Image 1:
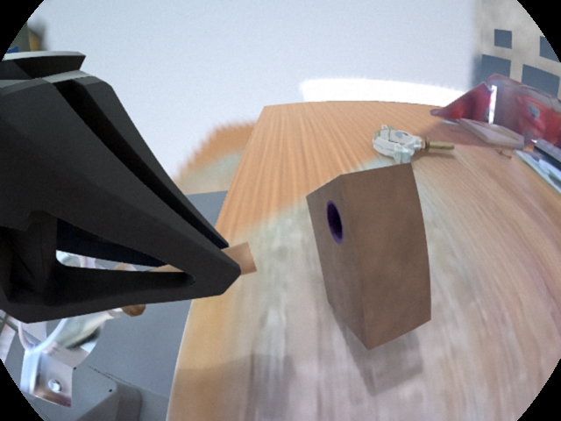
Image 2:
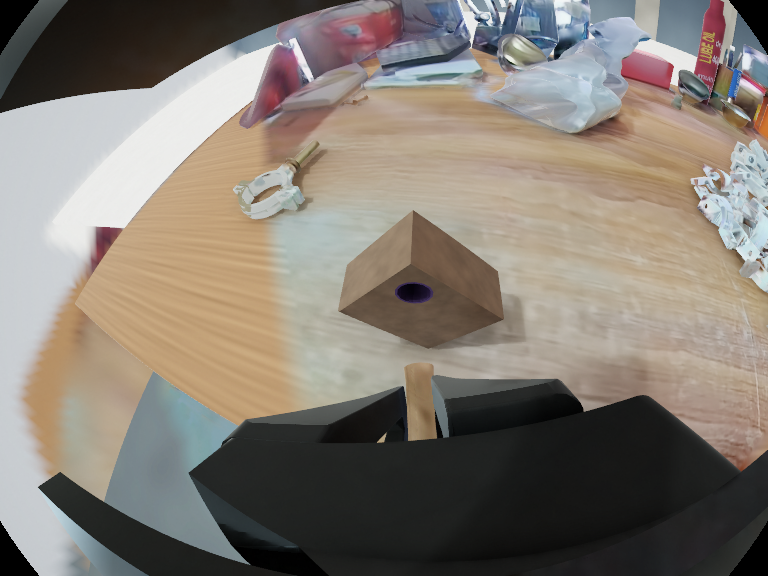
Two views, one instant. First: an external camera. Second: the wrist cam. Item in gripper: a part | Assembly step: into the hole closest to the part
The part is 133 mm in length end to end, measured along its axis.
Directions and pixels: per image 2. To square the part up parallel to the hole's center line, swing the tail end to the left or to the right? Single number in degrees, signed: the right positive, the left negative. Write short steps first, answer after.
Leading end at (418, 367)
20 mm back along its center line: (422, 417)
If it were straight, that would be at (415, 417)
The difference has a component of 6.2 px to the right
At about 2.71 px/mm, that's 6.2 / 2.71 = 2.3 mm
Its tail end leans asin(2.3 / 20) = 7° that way, so its leading end points to the left
=> -7
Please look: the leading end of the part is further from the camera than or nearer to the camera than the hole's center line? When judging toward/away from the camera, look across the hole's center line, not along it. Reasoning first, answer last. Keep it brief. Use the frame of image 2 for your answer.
Image 2: leading end at (418, 367), hole at (414, 293)
Image 1: leading end at (252, 256), hole at (334, 222)
Let g be the gap along the axis, d the offset away from image 2's camera, and s the offset to the right in image 2
s ≈ 3.4 mm
In image 2 it looks 29.0 mm out along the axis: 0.84 g + 0.54 d - 0.01 s = 29.0
In image 1 it looks 5.2 mm across the axis (down is positive): 0.61 d + 0.8 s = 5.2
Solving: g = 32.0 mm, d = 4.1 mm
=> further
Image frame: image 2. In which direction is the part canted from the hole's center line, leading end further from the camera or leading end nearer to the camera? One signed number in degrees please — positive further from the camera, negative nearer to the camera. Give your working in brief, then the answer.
Leading end at (418, 367)
20 mm back along its center line: (422, 417)
If it were straight, that would be at (415, 417)
The difference has a component of 0.1 px nearer to the camera
At about 0.46 px/mm, that's 0.1 / 0.46 = 0.2 mm
Its tail end leans asin(0.2 / 20) = 1° that way, so its leading end points further from the camera
=> 1
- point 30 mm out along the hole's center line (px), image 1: (254, 241)
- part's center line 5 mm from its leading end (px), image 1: (239, 260)
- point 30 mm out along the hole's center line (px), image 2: (410, 359)
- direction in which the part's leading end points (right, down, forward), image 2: [-0.02, -0.82, 0.56]
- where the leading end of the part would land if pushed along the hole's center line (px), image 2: (421, 298)
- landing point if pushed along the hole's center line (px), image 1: (336, 236)
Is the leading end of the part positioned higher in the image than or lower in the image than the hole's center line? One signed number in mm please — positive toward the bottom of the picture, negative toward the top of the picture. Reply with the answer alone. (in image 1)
5.2
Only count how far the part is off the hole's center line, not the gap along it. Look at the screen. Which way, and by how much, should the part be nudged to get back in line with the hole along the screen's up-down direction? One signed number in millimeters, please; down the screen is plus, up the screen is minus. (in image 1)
-5.2 mm
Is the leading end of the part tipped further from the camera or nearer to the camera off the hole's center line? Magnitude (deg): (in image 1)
4° further
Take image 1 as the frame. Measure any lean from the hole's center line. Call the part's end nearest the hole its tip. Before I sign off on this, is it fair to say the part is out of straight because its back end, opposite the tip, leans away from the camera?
No
